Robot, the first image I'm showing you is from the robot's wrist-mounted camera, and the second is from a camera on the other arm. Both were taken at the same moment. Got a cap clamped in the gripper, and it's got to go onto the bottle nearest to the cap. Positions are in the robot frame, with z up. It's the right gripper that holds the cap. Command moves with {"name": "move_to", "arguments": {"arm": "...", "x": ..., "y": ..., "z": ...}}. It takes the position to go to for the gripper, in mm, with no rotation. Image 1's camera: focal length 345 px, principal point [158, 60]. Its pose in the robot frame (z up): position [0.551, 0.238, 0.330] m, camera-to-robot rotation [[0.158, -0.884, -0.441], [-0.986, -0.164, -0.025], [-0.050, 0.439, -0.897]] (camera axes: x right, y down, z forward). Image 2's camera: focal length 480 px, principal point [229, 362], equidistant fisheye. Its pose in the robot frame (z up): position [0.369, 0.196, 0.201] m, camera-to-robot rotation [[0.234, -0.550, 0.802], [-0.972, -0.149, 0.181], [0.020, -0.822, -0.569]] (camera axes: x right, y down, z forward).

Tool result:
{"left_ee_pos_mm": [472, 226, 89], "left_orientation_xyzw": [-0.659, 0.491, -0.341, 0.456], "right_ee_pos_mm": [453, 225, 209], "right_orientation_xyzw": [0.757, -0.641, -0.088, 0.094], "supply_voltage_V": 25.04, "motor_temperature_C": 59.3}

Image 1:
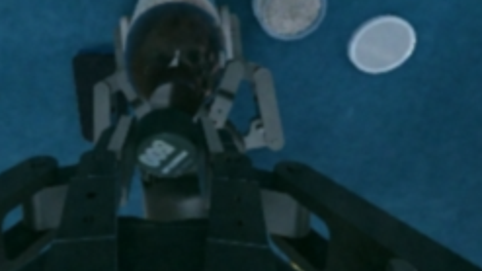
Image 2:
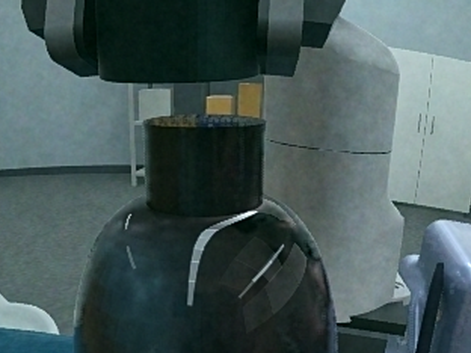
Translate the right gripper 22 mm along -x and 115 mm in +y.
{"name": "move_to", "arguments": {"arm": "right", "x": 431, "y": 340, "z": 209}}
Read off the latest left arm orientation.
[-0.659, 0.491, -0.341, 0.456]
